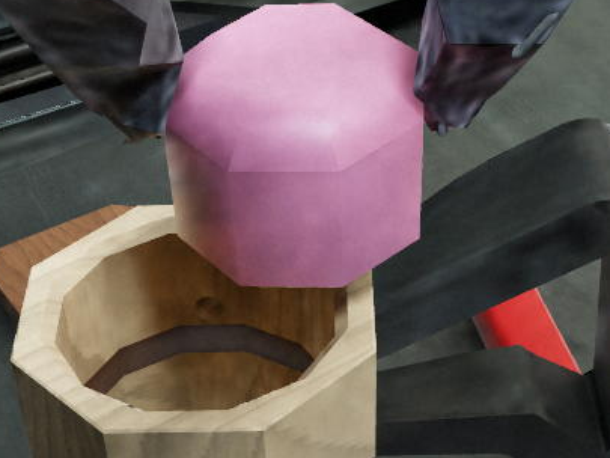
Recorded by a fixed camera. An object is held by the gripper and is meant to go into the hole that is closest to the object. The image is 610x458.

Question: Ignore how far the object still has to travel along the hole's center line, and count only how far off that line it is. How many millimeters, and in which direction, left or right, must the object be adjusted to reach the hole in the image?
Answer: 13.3 mm, left
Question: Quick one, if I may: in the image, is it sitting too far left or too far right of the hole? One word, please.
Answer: right
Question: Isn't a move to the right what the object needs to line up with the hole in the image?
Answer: No
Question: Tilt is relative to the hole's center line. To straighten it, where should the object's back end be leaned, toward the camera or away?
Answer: It should be leaned away from the camera.
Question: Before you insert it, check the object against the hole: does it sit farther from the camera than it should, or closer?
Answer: Farther
